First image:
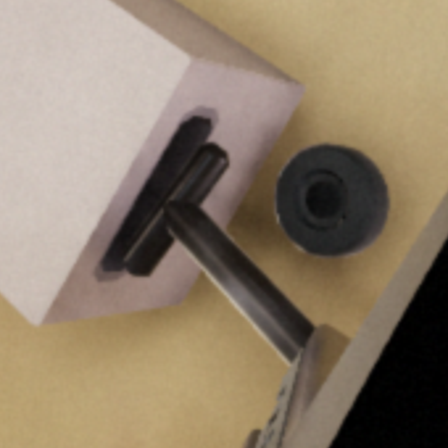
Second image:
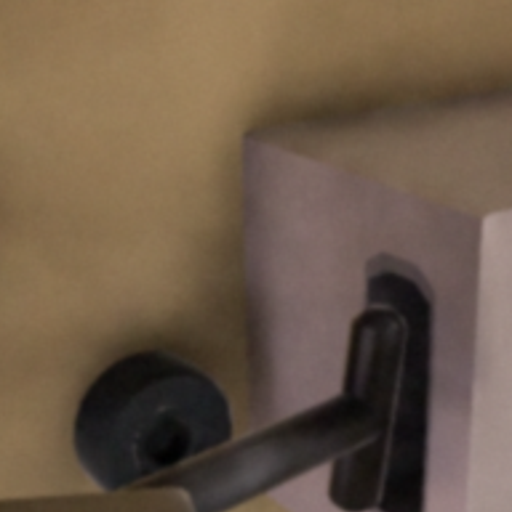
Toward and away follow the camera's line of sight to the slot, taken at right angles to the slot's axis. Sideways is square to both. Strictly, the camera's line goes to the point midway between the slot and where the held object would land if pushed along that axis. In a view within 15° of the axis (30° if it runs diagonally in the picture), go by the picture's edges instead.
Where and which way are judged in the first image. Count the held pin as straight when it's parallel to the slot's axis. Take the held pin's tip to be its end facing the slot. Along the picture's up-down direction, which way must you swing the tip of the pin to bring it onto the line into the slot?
Downward

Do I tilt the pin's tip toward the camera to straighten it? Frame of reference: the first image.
Yes.

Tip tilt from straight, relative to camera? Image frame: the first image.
14° away from the camera.

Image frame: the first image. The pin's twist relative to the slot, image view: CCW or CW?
CW
